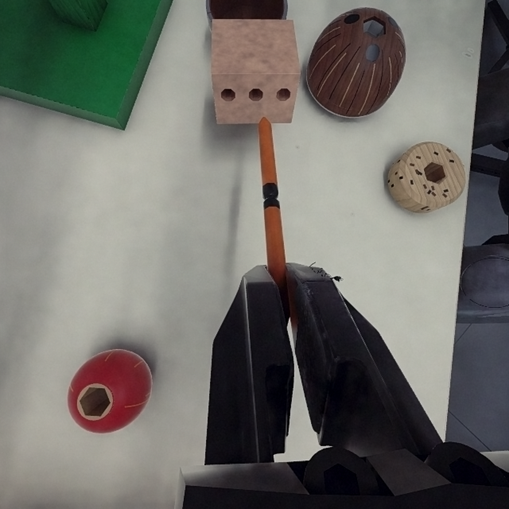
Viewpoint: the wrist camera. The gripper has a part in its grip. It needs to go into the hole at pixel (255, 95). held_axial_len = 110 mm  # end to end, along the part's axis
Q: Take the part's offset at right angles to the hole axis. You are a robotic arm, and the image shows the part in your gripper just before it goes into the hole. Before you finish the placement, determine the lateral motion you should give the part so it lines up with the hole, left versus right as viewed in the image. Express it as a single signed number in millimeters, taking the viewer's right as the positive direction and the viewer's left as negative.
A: -3.5 mm
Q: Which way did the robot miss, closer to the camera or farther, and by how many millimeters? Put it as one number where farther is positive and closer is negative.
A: -5.1 mm
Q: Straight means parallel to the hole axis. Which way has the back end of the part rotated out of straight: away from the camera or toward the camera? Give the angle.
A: Toward the camera, 10°
